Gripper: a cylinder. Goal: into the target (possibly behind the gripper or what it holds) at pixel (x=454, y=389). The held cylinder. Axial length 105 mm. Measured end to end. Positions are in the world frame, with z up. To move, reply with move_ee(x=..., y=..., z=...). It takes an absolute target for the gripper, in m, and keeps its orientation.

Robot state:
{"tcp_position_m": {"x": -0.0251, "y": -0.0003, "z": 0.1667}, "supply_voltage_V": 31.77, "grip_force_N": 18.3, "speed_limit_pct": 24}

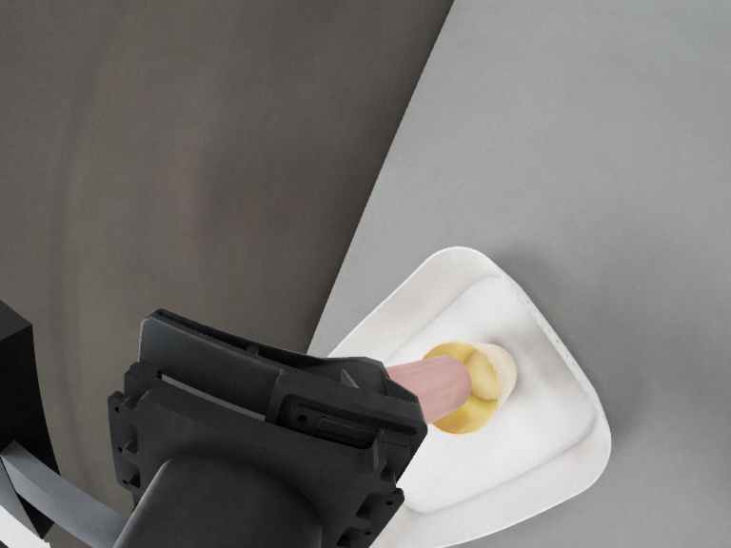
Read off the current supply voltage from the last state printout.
31.77 V

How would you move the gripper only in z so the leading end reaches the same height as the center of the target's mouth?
move_ee(x=-0.0251, y=-0.0003, z=0.1628)

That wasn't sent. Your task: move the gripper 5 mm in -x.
move_ee(x=-0.0301, y=-0.0003, z=0.1667)
